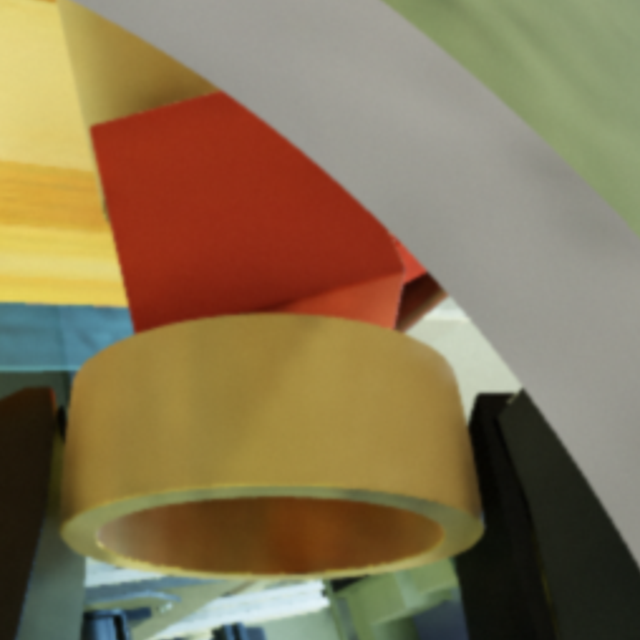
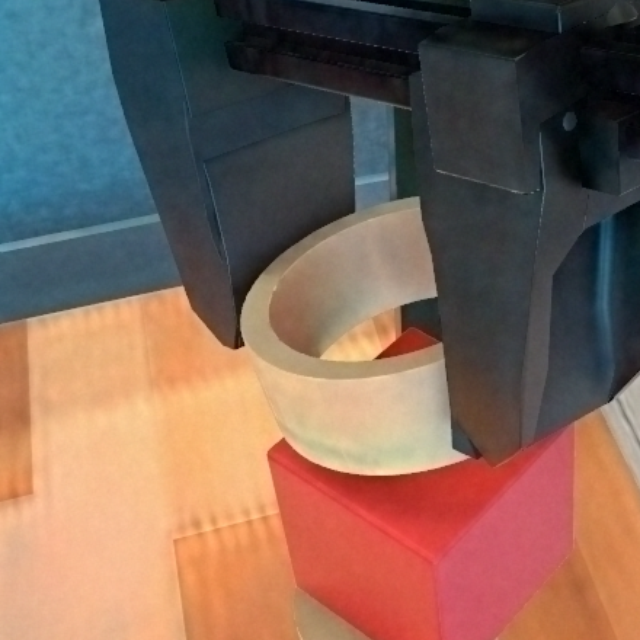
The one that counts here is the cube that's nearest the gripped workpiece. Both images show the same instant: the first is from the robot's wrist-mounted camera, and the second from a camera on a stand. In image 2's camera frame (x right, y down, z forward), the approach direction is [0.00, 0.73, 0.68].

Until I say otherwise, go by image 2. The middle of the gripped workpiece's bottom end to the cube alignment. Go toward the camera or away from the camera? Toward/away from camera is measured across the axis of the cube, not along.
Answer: toward

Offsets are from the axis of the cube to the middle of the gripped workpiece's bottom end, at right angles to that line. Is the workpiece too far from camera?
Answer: Yes

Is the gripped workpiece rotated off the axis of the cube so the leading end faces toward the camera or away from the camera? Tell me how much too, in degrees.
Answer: 11° toward

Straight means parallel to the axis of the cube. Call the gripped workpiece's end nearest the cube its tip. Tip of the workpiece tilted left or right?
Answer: Right

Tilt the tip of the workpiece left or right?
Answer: Left
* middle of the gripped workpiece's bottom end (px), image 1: (261, 396)
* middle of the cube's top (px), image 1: (277, 360)
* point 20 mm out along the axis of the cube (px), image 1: (335, 536)
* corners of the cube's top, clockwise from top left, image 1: (134, 344), (410, 268), (388, 373), (173, 433)
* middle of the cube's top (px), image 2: (422, 432)
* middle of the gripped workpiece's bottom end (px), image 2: (426, 369)
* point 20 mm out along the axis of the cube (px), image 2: (409, 325)
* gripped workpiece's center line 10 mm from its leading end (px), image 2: (407, 308)
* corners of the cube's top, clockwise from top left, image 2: (261, 451), (411, 322), (578, 414), (434, 565)
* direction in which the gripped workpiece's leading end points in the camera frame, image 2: [0.19, 0.82, 0.54]
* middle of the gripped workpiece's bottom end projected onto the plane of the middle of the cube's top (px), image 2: (429, 396)
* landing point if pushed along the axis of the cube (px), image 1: (247, 350)

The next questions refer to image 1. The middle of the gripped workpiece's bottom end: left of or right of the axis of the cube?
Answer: left

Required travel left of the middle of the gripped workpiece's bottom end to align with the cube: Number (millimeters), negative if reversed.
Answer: -3
